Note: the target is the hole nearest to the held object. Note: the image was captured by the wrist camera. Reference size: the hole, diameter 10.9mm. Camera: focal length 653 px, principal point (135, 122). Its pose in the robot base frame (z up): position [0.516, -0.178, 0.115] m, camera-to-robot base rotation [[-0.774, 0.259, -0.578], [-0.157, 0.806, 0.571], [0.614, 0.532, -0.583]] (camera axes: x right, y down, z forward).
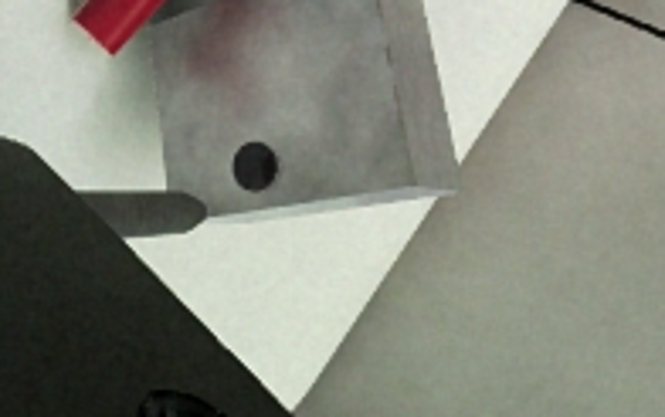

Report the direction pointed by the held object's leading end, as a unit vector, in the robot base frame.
[-0.91, 0.41, -0.01]
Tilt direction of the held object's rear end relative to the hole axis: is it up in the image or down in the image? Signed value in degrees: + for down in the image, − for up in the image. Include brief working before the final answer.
Leading end at (198, 212)
20 mm back along its center line: (131, 214)
If it were straight, that would be at (132, 211)
The difference has a component of 3.5 px down in the image
At about 5.97 px/mm, that's 3.5 / 5.97 = 0.6 mm
Its rear end leans asin(0.6 / 20) = 2° that way, so its leading end points up in the image
=> 2
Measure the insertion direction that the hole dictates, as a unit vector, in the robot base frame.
[-0.90, 0.43, 0.00]
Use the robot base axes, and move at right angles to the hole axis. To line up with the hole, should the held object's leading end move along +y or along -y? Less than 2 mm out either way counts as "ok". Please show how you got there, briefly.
Move down in the image ≈ -10.0 mm, along [0.36, 0.76, 0.54]
Move farther from the camera ≈ -0.5 mm, along [0.23, 0.49, -0.84]
y: -10.0 × 0.76 + -0.5 × 0.49 = -7.8 mm
=> -y
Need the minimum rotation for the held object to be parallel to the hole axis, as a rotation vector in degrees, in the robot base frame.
[0, 1, -2]
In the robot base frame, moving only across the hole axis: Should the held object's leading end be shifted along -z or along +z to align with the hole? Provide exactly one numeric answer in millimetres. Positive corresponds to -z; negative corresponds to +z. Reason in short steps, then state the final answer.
Move down in the image ≈ -10.0 mm, along [0.36, 0.76, 0.54]
Move farther from the camera ≈ -0.5 mm, along [0.23, 0.49, -0.84]
z: -10.0 × 0.54 + -0.5 × -0.84 = -5.0 mm
=> 5.0
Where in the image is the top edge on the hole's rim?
(255, 141)
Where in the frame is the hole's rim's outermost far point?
(232, 165)
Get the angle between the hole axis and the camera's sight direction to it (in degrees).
29°
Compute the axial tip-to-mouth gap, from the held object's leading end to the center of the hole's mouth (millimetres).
20.1 mm
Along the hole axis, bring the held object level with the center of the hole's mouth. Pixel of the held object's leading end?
(250, 212)
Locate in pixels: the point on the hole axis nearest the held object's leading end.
(203, 160)
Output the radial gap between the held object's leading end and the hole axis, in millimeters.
10.0 mm
